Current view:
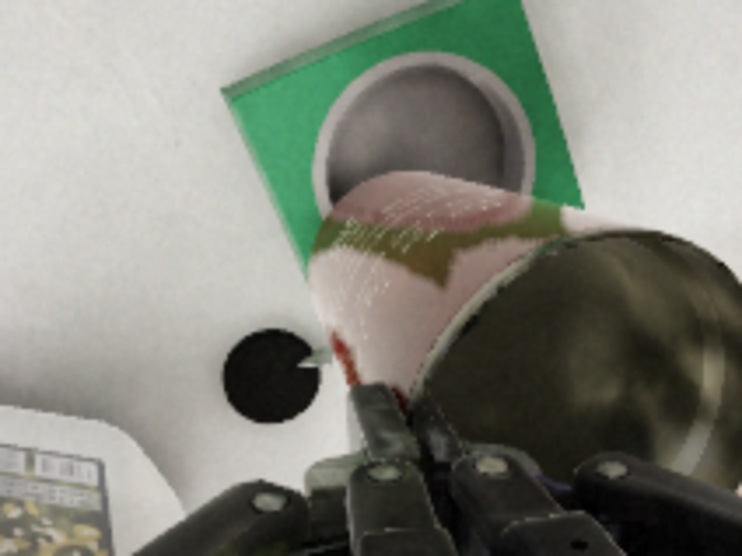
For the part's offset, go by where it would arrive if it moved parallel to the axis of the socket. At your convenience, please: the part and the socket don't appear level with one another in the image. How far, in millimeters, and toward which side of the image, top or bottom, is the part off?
Toward the bottom, 34 mm

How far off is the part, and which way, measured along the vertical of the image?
34 mm toward the bottom

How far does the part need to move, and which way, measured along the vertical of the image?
34 mm toward the top

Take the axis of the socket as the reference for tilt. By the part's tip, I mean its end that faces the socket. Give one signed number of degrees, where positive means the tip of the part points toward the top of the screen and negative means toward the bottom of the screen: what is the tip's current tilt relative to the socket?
-3.4

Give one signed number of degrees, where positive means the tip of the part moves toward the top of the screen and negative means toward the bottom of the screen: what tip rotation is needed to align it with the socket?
3.4

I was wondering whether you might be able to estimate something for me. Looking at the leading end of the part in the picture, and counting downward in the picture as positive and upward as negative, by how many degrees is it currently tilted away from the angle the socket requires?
+3.4°

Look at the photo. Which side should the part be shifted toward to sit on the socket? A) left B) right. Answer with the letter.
B

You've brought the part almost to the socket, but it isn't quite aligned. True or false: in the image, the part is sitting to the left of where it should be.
True

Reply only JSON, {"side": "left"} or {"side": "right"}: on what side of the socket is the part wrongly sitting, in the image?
{"side": "left"}
